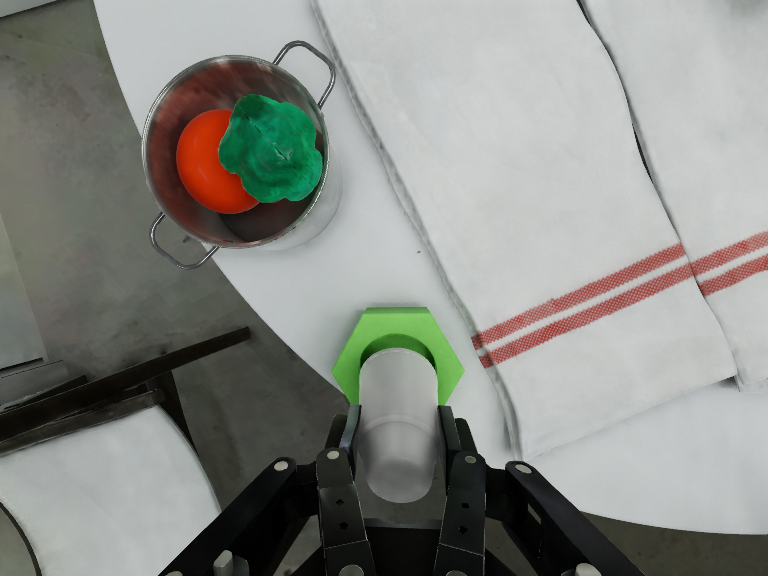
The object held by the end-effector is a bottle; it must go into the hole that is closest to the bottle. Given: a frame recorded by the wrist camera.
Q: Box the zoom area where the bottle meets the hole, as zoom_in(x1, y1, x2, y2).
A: zoom_in(300, 300, 540, 540)
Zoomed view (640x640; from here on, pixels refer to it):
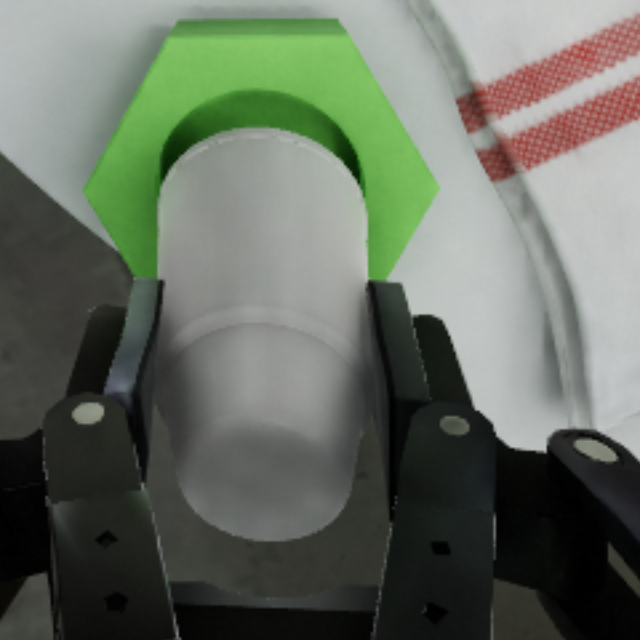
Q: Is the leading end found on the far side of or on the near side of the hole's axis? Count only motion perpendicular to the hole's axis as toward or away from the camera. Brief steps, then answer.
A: Leading end at (262, 216), hole at (260, 190)
Gap along the axis ≈ 7.4 mm
Pushed straight in, it lands at (261, 206)
Its miss has a component of 16.3 px to the far side
Scale that way ≈ 4.36 px/mm
Offset = 16.3 / 4.36 = 3.7 mm
So: Far side
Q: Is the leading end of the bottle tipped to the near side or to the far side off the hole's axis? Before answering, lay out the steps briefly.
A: If it were straight, the bottle would be seen about 18° from end-on
It's seen about 33° from end-on
Its back end leans 33 - 18 = 15° to the far side, so its leading end points to the near side
So: Near side
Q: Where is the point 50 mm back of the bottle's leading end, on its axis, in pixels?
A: (264, 377)
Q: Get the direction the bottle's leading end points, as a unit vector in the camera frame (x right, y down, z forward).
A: [0.03, -0.32, 0.95]
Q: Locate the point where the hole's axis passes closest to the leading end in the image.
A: (260, 199)
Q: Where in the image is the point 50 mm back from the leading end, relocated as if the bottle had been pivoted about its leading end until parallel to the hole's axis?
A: (264, 308)
